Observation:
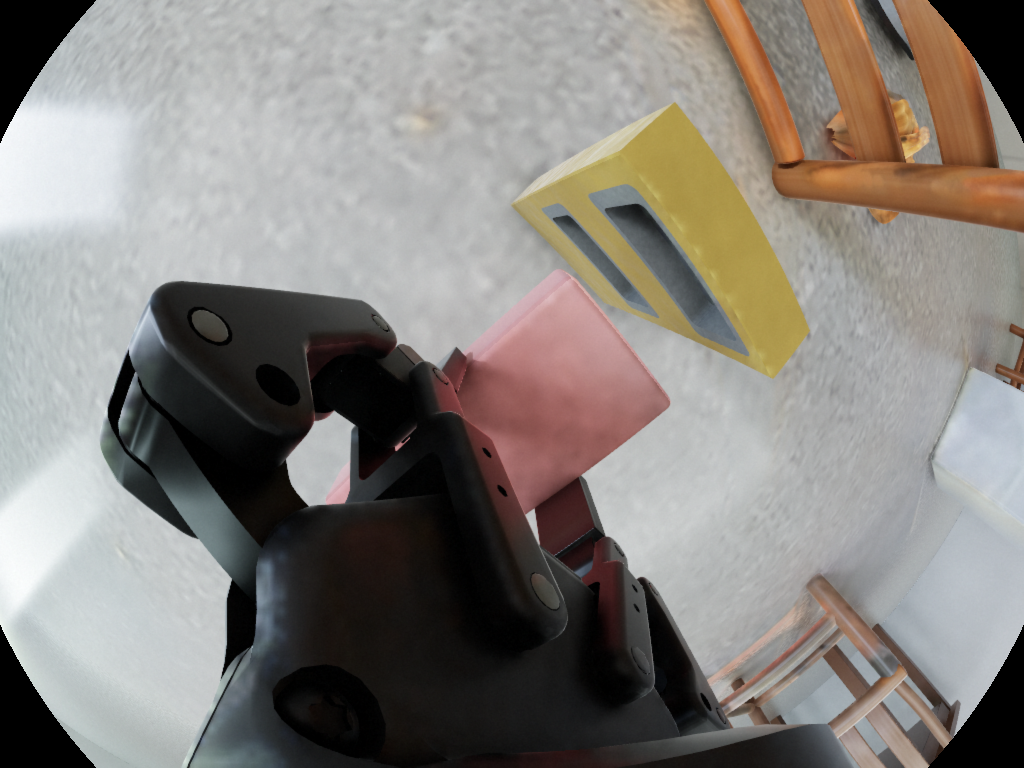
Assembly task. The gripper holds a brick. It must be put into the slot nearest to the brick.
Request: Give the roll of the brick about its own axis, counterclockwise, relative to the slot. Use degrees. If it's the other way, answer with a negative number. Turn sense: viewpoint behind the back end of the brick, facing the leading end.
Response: 4
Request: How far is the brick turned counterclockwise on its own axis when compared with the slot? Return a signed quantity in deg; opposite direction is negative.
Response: 4
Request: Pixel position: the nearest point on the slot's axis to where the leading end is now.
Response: (618, 333)
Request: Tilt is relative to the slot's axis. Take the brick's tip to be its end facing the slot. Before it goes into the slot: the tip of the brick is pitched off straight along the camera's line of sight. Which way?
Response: Toward the lens
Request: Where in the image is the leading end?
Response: (619, 333)
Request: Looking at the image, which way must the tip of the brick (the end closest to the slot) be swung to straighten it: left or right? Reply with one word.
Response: left
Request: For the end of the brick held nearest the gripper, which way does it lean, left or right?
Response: left
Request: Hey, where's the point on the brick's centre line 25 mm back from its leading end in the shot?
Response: (565, 379)
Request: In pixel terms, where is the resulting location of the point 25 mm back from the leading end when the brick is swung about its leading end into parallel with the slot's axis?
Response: (569, 385)
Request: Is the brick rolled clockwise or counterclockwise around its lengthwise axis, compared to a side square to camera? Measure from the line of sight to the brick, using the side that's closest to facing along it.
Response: clockwise
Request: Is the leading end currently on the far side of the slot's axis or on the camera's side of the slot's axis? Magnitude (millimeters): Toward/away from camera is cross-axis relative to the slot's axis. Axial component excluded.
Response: 1 mm to the camera's side
